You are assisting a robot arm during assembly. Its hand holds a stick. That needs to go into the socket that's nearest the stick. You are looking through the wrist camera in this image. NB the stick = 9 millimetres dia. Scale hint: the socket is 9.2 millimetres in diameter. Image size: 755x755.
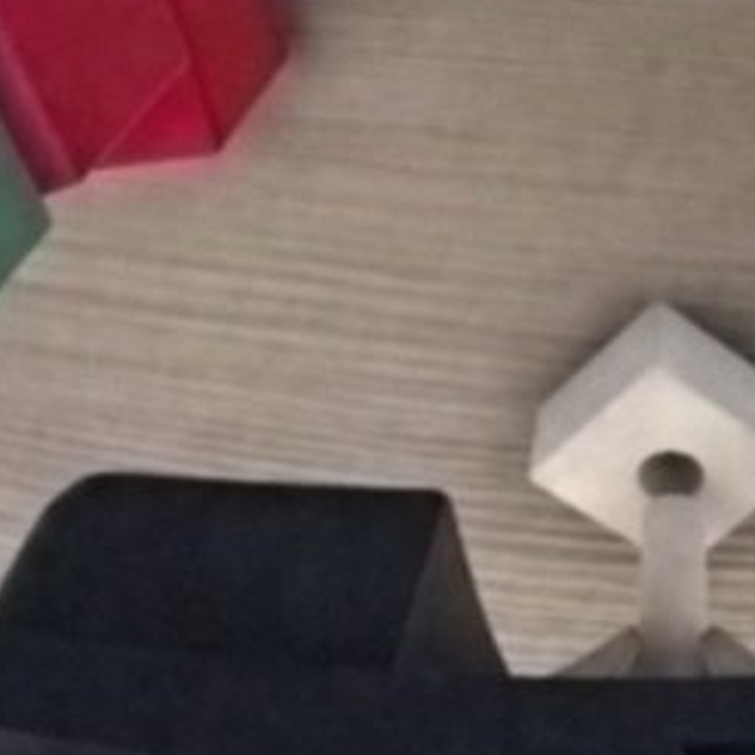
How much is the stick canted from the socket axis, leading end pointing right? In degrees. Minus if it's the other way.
0
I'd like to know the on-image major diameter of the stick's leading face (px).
62
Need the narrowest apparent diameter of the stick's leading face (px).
42
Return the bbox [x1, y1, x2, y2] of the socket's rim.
[638, 453, 703, 501]
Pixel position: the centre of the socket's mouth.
[670, 478]
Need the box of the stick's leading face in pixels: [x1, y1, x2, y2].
[642, 492, 704, 535]
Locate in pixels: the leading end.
[673, 514]
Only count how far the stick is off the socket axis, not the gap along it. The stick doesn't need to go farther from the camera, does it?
No, it doesn't.
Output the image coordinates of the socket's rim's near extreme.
[671, 453]
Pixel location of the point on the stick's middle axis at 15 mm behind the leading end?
[673, 592]
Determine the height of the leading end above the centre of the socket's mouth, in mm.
3.5
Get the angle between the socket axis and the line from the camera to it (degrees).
43
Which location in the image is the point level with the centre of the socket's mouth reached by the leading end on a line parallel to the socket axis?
[673, 497]
